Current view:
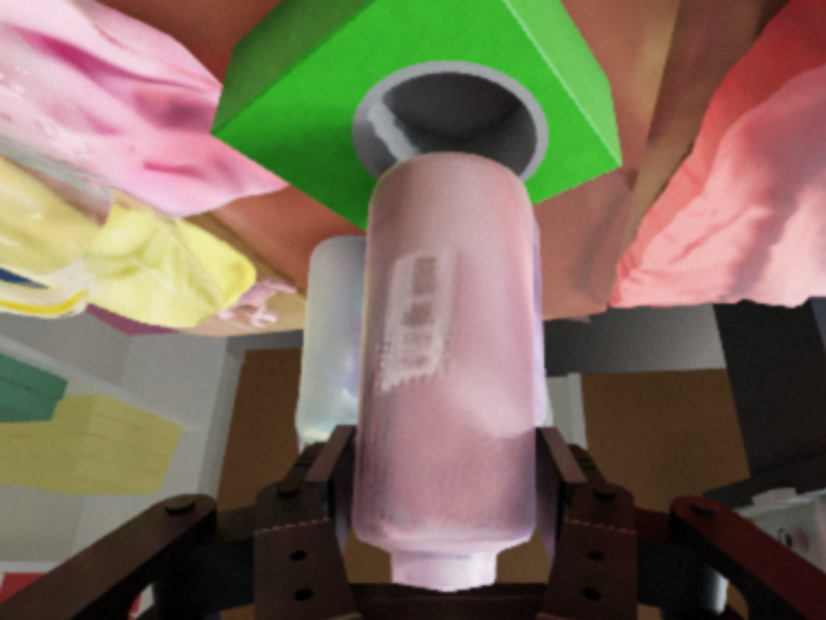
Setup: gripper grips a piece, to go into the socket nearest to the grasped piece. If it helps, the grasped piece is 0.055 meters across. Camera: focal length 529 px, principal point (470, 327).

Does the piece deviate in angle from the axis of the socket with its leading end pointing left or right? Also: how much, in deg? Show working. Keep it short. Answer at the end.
Leading end at (451, 202)
50 mm back along its center line: (448, 336)
If it were straight, that would be at (449, 335)
The difference has a component of 1.2 px left
At about 3.27 px/mm, that's 1.2 / 3.27 = 0.4 mm
Its back end leans asin(0.4 / 50) = 0° that way
So: 0 degrees
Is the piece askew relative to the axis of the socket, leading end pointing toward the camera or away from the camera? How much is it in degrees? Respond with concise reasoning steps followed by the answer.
If it were straight, the piece would be seen about 52° from end-on
It's seen about 53° from end-on
Its back end leans 53 - 52 = 1° away from the camera, so its leading end points toward the camera
So: toward, 1 degree
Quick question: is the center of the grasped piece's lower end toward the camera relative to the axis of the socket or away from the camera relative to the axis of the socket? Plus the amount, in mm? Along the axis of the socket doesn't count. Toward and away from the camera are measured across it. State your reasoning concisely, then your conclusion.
Leading end at (451, 202), socket at (450, 145)
Gap along the axis ≈ 13.0 mm
Pushed straight in, it lands at (451, 173)
Its miss has a component of 27.5 px away from the camera
Scale that way ≈ 2.06 px/mm
Offset = 27.5 / 2.06 = 13.3 mm
So: away, 13.3 mm
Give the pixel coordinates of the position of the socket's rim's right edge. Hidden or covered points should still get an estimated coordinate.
(536, 147)
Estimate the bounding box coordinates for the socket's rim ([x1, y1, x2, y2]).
[364, 72, 536, 200]
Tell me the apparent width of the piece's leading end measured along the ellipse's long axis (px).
155 px
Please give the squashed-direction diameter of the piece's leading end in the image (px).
96 px
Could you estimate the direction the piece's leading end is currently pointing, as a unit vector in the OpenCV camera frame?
[0.00, -0.92, 0.40]
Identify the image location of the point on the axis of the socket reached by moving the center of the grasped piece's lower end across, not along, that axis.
(450, 176)
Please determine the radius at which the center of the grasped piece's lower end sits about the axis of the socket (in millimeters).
13.4 mm
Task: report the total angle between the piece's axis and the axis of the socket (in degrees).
1 degree
